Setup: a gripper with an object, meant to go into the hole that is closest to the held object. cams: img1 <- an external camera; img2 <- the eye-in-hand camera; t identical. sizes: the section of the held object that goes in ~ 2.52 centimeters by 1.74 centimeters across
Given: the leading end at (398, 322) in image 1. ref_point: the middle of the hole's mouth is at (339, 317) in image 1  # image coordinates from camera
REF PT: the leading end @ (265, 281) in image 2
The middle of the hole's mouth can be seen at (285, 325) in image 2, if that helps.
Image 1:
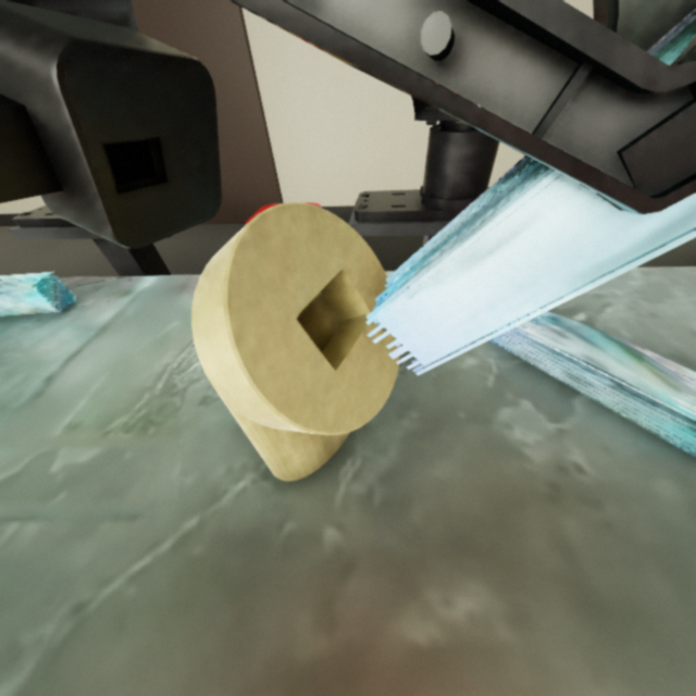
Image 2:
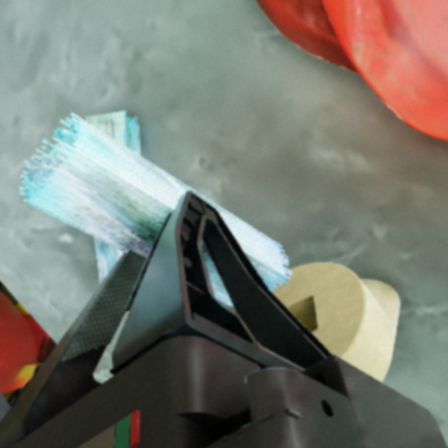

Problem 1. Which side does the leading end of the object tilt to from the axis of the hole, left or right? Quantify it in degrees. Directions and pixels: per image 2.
right, 15°

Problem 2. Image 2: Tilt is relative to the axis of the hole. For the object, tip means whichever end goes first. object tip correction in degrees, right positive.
-15

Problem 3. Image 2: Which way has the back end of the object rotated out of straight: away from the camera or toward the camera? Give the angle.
Toward the camera, 12°

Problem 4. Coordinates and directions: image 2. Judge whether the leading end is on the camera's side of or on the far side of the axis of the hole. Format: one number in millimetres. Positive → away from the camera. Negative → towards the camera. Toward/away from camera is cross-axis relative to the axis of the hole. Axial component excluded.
2.6

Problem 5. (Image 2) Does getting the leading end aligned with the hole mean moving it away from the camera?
no

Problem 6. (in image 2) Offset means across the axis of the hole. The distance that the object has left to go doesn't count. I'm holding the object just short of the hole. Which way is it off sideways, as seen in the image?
Right.

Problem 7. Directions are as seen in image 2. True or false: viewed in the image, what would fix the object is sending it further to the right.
False
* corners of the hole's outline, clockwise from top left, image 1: (343, 267), (373, 315), (336, 371), (294, 318)
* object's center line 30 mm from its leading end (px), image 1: (520, 236)
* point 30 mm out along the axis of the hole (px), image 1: (432, 289)
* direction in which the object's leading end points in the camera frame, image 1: [-0.59, 0.45, 0.67]
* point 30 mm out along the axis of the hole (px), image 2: (242, 275)
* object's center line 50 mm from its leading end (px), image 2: (169, 226)
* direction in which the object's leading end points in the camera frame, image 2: [0.72, 0.46, 0.52]
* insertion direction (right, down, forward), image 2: [0.61, 0.72, 0.34]
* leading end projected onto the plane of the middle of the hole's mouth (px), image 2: (292, 313)
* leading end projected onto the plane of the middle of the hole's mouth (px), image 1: (342, 335)

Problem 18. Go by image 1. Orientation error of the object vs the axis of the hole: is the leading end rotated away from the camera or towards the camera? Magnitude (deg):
0°

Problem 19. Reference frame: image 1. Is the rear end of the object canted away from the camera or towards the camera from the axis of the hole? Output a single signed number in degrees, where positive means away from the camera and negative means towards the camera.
0
